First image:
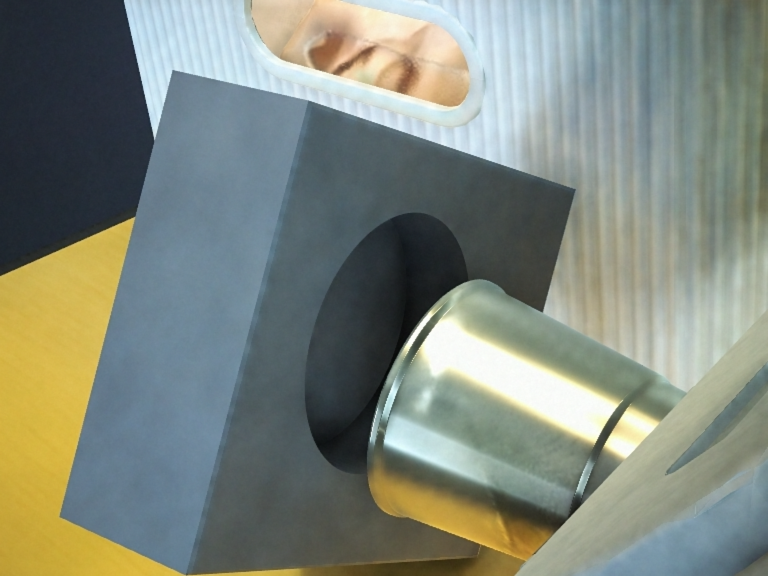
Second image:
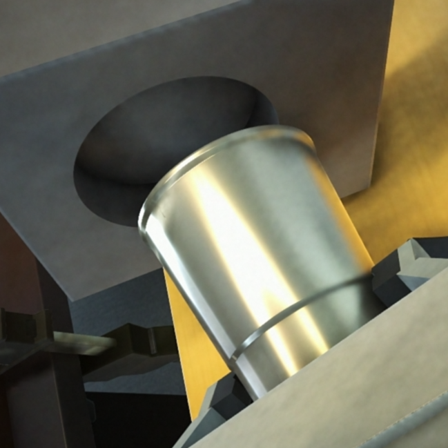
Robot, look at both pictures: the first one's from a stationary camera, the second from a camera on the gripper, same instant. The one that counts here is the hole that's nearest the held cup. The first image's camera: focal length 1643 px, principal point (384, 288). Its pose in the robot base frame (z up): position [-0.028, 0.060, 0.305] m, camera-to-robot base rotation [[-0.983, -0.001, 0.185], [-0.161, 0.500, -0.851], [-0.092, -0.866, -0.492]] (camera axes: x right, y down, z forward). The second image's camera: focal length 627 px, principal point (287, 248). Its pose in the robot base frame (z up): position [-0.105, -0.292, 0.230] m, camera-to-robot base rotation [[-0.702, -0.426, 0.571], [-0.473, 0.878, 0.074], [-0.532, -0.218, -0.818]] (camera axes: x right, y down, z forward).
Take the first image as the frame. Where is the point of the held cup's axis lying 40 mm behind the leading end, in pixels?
(576, 458)

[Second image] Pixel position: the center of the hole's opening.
(182, 160)

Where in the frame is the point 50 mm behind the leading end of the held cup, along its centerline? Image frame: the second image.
(303, 319)

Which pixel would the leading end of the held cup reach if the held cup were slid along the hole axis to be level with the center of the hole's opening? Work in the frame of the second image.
(217, 168)

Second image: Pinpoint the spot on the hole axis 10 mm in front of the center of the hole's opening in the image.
(192, 183)

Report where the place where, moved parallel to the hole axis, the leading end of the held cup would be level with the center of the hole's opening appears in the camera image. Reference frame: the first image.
(405, 385)

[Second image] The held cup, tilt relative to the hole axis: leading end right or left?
Left

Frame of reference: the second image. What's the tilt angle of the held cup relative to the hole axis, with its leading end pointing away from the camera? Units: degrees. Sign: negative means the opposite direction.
-6

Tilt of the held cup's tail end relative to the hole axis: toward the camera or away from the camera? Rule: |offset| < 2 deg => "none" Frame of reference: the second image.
Away

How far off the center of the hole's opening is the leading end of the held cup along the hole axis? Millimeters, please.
11 mm

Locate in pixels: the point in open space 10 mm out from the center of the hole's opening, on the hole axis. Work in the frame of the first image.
(423, 354)

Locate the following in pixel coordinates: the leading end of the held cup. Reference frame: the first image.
(439, 397)

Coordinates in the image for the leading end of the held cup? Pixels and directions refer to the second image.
(229, 192)

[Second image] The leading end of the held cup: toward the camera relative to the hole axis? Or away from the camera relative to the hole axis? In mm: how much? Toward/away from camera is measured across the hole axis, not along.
Away, 11 mm

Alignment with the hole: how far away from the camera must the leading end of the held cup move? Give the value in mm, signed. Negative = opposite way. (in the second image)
-11

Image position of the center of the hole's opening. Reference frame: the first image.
(391, 344)

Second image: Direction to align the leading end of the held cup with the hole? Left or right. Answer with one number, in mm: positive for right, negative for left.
-10

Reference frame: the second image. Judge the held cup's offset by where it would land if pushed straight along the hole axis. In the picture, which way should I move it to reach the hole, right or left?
left
